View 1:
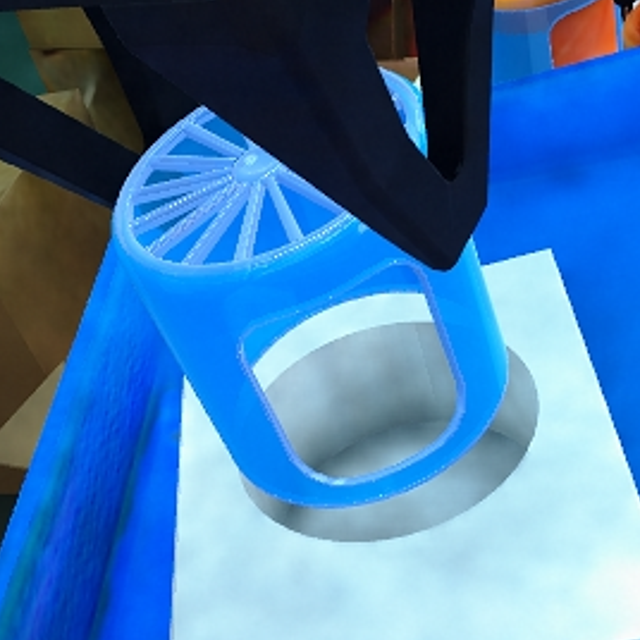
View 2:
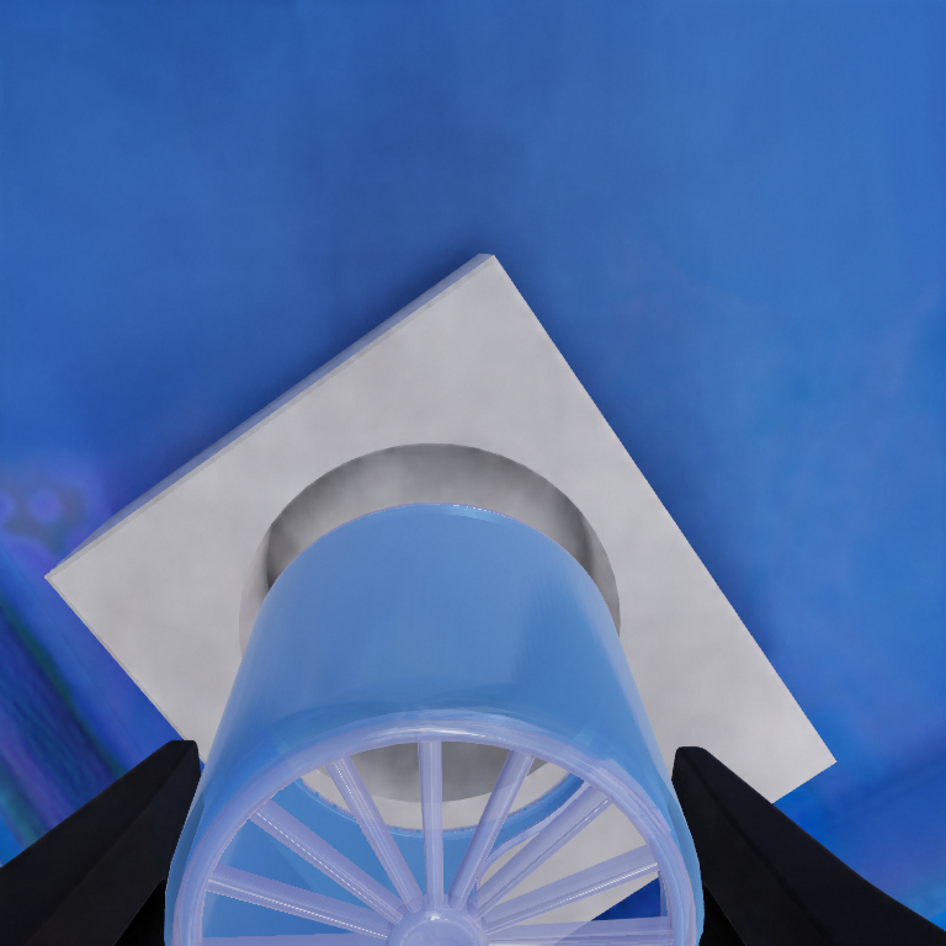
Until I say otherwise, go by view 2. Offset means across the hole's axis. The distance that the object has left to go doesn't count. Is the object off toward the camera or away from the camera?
away from the camera
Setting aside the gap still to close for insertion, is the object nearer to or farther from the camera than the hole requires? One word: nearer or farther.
farther
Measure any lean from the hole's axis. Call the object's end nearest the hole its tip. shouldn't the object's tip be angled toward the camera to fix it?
no
